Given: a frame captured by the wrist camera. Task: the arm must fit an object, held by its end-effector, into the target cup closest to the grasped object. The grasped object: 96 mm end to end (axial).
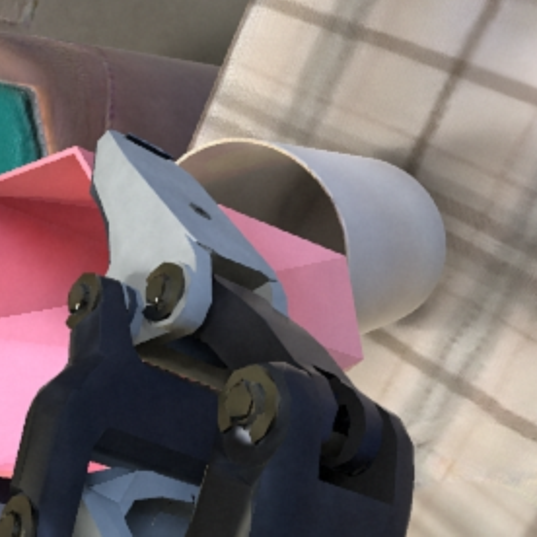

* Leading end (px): (275, 315)
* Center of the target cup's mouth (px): (233, 253)
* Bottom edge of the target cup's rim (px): (256, 368)
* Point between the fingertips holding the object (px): (32, 246)
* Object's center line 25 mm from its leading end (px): (226, 315)
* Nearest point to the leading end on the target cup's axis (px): (225, 254)
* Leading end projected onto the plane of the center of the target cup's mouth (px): (282, 314)
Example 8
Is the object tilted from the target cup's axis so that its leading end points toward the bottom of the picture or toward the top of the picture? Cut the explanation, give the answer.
Down
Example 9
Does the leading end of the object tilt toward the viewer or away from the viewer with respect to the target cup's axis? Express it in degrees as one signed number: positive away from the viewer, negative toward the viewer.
-3
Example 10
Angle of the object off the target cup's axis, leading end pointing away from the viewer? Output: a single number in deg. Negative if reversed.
-3
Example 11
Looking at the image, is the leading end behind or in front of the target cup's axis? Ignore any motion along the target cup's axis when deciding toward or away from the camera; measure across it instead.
In front
